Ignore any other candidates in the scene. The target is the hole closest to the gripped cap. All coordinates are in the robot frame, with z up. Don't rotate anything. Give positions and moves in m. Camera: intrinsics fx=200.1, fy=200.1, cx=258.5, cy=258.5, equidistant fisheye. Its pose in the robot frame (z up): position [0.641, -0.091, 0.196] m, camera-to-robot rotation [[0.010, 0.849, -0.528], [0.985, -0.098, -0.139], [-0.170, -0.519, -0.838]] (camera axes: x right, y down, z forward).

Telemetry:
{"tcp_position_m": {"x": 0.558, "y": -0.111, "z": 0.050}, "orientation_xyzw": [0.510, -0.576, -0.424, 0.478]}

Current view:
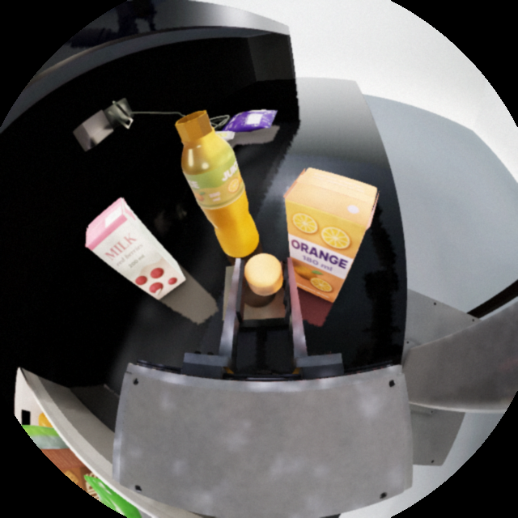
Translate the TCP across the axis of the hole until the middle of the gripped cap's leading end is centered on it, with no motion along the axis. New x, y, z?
{"x": 0.563, "y": -0.120, "z": 0.050}

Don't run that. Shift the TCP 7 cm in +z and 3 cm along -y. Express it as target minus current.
{"x": 0.000, "y": -0.030, "z": 0.070}
